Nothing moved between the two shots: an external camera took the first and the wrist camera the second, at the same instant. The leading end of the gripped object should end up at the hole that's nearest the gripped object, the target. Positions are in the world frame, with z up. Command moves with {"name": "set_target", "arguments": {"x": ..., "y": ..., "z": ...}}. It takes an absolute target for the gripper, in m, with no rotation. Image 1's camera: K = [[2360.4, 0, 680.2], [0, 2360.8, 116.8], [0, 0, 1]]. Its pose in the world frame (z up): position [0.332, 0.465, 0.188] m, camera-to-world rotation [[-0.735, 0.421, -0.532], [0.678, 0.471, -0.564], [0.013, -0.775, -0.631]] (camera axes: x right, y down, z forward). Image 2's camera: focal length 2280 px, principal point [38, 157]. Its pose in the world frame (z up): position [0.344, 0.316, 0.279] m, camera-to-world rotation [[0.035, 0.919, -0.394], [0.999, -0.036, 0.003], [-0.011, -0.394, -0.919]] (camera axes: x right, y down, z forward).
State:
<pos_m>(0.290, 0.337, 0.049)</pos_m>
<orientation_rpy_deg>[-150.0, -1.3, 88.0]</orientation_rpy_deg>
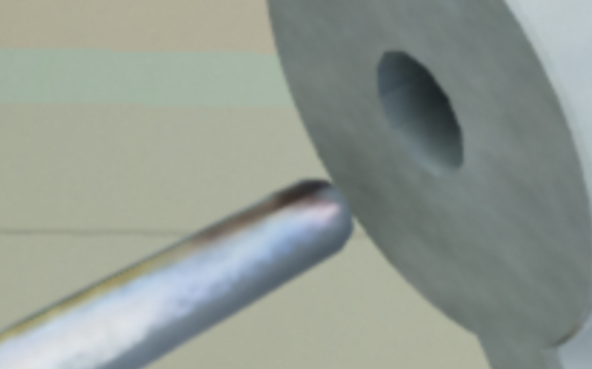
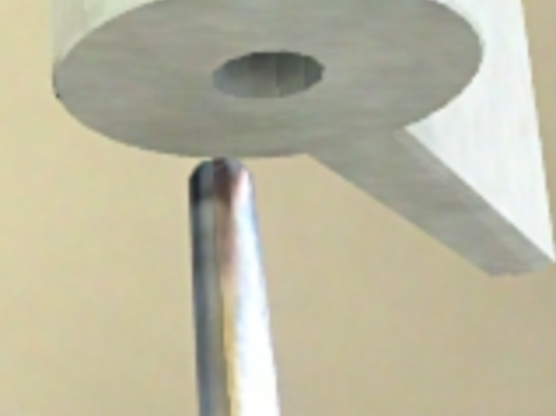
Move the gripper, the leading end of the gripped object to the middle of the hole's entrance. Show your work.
Now at (0.290, 0.337, 0.049)
Move by (-0.006, 0.005, 0.010)
x: 0.290 - 0.006 = 0.284
y: 0.337 + 0.005 = 0.342
z: 0.049 + 0.010 = 0.059
Final answer: {"name": "set_target", "arguments": {"x": 0.284, "y": 0.342, "z": 0.059}}
